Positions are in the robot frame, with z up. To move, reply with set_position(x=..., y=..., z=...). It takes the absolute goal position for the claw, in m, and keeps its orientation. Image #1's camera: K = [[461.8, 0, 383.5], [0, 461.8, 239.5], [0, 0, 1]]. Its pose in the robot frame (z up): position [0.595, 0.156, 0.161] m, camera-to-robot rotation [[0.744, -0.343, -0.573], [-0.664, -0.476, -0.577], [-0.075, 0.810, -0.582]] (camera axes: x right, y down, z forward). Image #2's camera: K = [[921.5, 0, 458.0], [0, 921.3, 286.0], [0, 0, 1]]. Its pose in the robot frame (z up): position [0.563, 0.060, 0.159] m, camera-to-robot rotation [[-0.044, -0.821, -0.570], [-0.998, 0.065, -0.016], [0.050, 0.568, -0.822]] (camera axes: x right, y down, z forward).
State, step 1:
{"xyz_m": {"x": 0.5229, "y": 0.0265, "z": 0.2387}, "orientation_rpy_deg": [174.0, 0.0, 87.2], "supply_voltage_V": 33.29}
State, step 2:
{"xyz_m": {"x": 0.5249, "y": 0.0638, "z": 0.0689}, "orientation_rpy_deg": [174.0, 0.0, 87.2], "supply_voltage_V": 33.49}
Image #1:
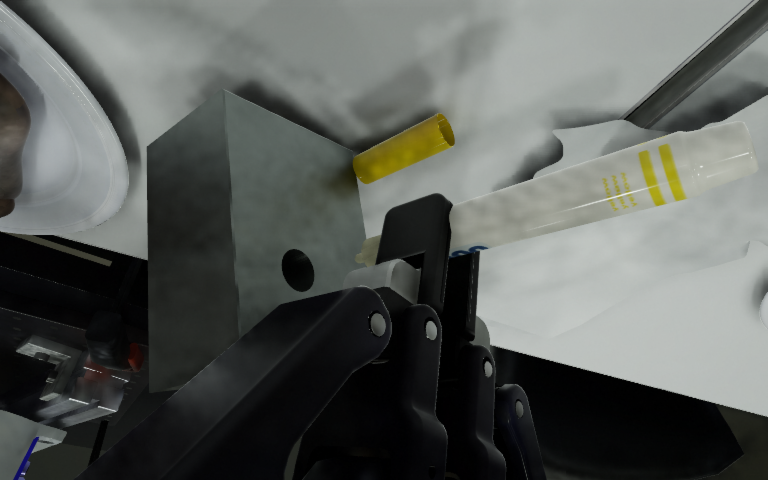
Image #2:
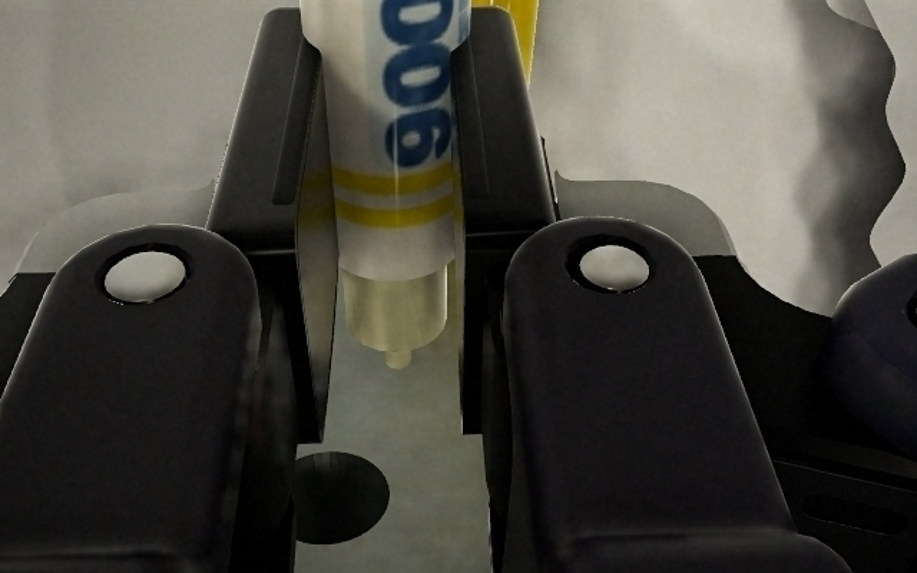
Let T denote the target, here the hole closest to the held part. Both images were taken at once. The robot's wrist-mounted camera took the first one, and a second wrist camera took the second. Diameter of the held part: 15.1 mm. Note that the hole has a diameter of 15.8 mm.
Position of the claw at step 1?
{"x": 0.5229, "y": 0.0265, "z": 0.2387}

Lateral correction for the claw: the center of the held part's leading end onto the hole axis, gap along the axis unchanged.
set_position(x=0.5256, y=0.0727, z=0.0723)
